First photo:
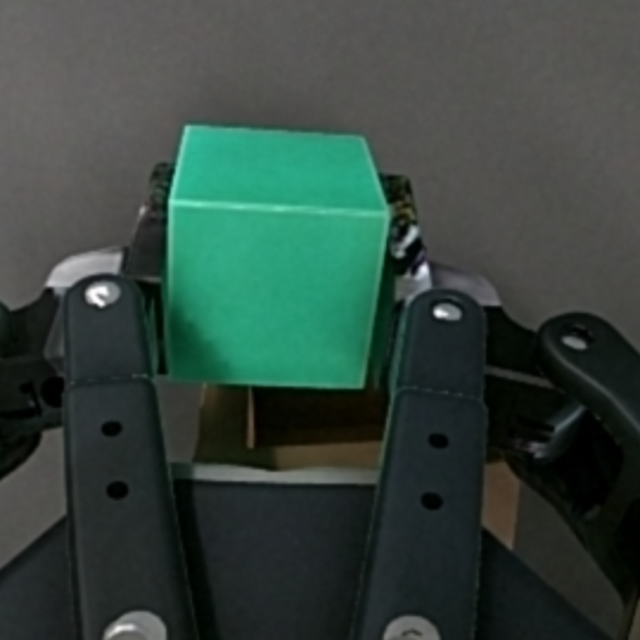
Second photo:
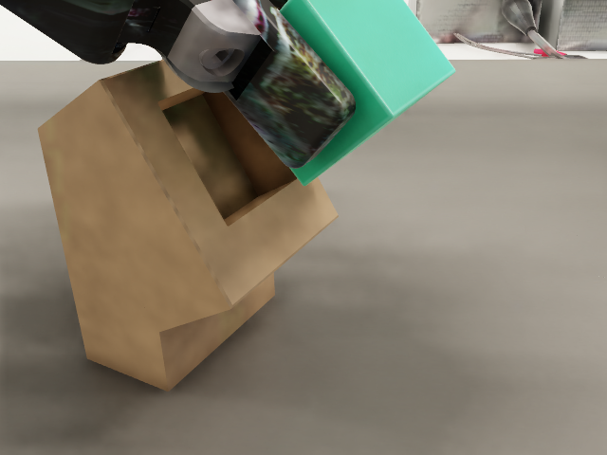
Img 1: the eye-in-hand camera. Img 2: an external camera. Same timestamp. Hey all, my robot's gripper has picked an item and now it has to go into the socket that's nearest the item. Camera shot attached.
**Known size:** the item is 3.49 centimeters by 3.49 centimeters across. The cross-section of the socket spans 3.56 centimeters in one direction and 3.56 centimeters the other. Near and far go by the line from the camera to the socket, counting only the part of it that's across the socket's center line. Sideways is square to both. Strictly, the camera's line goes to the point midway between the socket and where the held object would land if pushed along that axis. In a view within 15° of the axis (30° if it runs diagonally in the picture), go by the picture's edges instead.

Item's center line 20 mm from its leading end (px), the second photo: (345, 69)

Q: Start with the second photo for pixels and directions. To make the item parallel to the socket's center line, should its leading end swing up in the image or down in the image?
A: Up

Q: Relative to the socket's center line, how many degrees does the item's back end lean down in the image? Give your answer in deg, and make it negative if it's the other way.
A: -11
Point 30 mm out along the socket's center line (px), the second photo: (315, 98)
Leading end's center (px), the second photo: (300, 110)
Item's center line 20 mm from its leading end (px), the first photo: (271, 240)
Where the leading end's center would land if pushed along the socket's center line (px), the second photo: (263, 131)
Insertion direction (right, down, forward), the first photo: [0.02, 0.96, 0.27]
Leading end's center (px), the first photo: (264, 331)
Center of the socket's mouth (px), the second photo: (233, 143)
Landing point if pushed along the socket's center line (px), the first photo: (267, 399)

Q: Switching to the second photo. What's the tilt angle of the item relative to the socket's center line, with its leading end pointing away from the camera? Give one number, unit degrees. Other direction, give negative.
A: 6

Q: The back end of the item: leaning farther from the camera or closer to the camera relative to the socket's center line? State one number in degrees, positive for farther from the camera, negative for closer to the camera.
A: -6
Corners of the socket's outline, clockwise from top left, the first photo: (249, 364), (411, 356), (443, 436), (247, 447)

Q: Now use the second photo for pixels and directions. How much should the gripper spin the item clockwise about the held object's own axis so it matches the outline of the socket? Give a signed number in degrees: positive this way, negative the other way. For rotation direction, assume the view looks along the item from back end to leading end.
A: 1
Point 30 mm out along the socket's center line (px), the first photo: (335, 255)
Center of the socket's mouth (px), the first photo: (337, 398)
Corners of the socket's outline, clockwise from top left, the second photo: (157, 101), (239, 69), (297, 178), (227, 226)

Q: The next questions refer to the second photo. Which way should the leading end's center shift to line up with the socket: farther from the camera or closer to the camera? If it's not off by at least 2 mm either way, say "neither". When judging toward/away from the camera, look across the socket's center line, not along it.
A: Closer

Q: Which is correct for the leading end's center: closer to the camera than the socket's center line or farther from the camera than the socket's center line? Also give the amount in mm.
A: 14.0 mm farther
